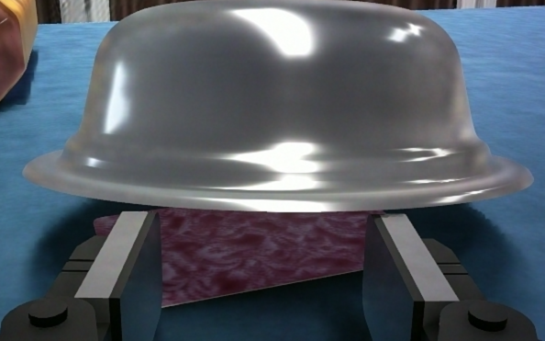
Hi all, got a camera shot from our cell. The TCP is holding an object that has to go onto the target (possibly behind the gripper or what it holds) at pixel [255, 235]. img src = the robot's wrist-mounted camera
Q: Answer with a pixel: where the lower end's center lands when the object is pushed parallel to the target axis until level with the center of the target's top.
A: [274, 229]
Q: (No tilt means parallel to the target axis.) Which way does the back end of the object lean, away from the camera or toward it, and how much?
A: Away from the camera, 12 degrees.
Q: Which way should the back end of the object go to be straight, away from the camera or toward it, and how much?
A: Toward the camera, 12 degrees.
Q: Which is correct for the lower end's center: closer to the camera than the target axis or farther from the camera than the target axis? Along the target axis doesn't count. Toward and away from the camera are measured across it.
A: farther
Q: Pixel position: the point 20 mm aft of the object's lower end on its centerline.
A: [275, 93]
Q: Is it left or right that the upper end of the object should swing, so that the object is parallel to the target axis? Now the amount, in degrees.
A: 1 degree left
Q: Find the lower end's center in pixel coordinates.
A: [275, 163]
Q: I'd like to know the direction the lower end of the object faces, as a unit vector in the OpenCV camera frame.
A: [-0.01, 0.99, 0.12]
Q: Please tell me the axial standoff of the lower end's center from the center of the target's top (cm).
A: 2.06
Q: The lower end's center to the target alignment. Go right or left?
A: left
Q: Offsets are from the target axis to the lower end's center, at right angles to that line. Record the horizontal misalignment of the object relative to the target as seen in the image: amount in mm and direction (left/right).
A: 5.7 mm right
